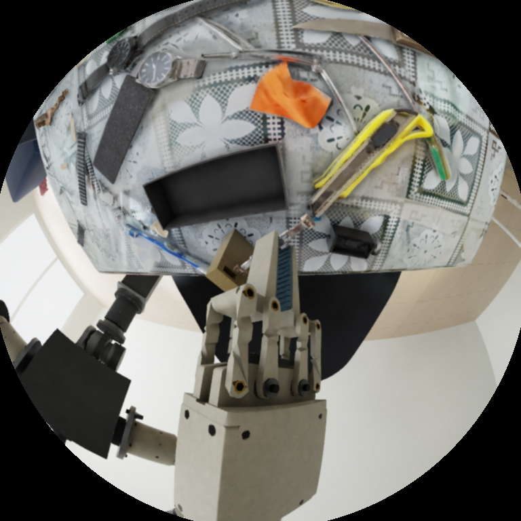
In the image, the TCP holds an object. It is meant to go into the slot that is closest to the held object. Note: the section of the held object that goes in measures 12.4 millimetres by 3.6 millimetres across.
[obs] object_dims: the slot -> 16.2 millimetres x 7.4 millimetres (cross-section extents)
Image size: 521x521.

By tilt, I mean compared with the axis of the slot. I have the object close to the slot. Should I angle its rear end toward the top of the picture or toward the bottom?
Bottom
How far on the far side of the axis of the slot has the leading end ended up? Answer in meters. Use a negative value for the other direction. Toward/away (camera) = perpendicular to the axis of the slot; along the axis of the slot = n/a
-0.002
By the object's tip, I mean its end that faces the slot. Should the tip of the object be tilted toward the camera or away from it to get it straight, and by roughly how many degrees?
Away from the camera, 3°
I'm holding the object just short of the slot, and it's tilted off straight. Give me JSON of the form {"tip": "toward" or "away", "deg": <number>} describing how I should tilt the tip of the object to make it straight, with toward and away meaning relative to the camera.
{"tip": "away", "deg": 3}
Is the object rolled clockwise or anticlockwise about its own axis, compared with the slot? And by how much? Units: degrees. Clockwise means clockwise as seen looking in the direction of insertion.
Hard to tell from this view: probably between 7° anticlockwise and 36° anticlockwise. A closer look or another angle would help.
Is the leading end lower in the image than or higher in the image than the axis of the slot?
lower
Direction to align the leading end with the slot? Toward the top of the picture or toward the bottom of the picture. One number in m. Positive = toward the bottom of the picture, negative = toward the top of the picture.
-0.003
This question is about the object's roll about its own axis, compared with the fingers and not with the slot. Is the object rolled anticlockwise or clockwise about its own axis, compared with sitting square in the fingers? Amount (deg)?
Unclear from this view: somewhere between 2° clockwise and 27° anticlockwise. I'd look again from closer, or from another side.
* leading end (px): [238, 271]
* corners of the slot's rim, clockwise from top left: [225, 265], [236, 275], [234, 280], [222, 270]
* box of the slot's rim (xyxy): [222, 265, 236, 280]
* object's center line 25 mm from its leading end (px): [257, 257]
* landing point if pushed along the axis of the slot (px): [230, 276]
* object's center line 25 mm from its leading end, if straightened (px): [258, 260]
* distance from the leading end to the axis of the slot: 0.004 m
